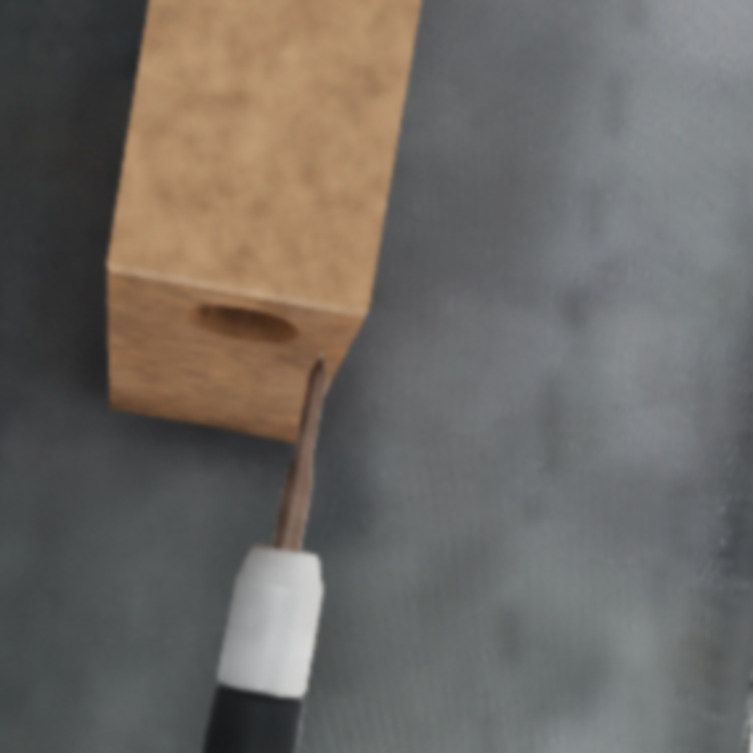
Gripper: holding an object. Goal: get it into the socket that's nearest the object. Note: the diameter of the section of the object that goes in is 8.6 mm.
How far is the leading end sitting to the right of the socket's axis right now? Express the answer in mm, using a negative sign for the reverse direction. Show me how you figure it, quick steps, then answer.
Leading end at (322, 351), socket at (242, 324)
Gap along the axis ≈ 0.1 mm
Pushed straight in, it lands at (322, 349)
Its miss has a component of 83.1 px to the right
Scale that way ≈ 11.71 px/mm
Offset = 83.1 / 11.71 = 7.1 mm
So: +7.1
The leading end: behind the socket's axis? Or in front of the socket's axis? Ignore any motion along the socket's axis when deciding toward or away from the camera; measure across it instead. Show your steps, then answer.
Leading end at (322, 351), socket at (242, 324)
Gap along the axis ≈ 0.1 mm
Pushed straight in, it lands at (322, 349)
Its miss has a component of 12.1 px away from the viewer
Scale that way ≈ 3.1 px/mm
Offset = 12.1 / 3.1 = 3.9 mm
So: behind
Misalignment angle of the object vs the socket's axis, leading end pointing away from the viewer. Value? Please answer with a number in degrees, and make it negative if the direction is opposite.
-10
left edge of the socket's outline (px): (185, 314)
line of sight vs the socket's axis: 75°
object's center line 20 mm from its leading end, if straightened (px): (283, 582)
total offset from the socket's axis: 8.1 mm
